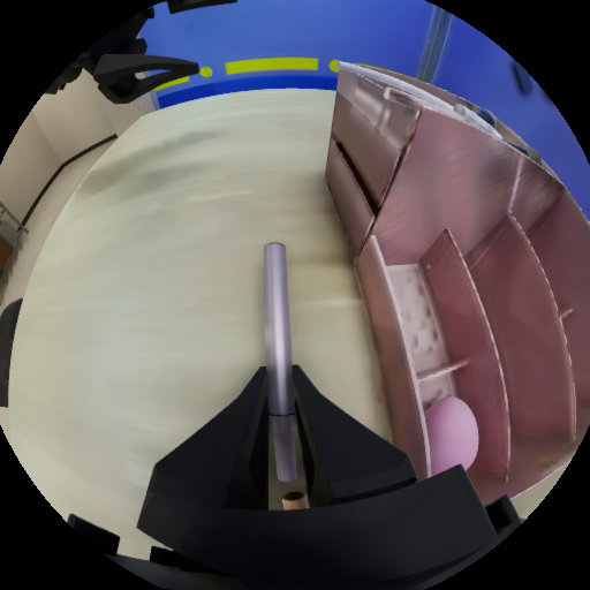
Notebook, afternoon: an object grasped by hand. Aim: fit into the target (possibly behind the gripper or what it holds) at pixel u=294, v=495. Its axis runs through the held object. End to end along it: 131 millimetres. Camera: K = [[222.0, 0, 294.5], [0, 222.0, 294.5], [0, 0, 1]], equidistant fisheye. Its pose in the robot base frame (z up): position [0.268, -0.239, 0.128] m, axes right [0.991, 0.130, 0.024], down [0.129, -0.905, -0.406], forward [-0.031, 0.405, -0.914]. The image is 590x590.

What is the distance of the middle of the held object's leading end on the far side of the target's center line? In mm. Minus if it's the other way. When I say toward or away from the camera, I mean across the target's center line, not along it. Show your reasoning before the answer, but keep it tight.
Leading end at [287, 477], target at [294, 495]
Gap along the axis ≈ 13.8 mm
Pushed straight in, it lands at [291, 498]
Its miss has a component of 2.4 px toward the camera
Scale that way ≈ 0.77 px/mm
Offset = 2.4 / 0.77 = 3.1 mm
=> -3.1
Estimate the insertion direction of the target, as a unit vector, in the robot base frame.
[0.27, -0.96, 0.00]
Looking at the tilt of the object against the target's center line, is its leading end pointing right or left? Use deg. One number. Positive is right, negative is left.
-4
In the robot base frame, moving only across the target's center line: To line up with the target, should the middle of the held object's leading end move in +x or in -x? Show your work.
Move right ≈ 1.9 mm, along [0.96, 0.26, -0.06]
Move away from the camera ≈ 3.1 mm, along [-0.06, -0.02, -1.00]
x: 1.9 × 0.96 + 3.1 × -0.06 = 1.6 mm
=> +x
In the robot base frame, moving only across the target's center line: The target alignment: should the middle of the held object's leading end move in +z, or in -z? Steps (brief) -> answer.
Move right ≈ 1.9 mm, along [0.96, 0.26, -0.06]
Move away from the camera ≈ 3.1 mm, along [-0.06, -0.02, -1.00]
z: 1.9 × -0.06 + 3.1 × -1.0 = -3.2 mm
=> -z
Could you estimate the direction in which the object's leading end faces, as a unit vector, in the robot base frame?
[0.20, -0.98, -0.07]
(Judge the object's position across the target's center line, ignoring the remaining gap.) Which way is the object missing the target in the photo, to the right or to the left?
It's missing it to the left.
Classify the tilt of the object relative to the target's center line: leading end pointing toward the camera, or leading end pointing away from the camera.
Away
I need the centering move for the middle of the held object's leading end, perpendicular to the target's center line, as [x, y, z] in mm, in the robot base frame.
[1.6, 0.4, -3.3]
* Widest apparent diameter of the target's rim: 21 px
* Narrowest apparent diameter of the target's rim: 9 px
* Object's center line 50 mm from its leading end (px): [280, 389]
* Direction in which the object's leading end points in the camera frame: [0.07, 0.94, -0.34]
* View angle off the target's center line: 62°
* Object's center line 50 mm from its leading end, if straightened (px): [274, 389]
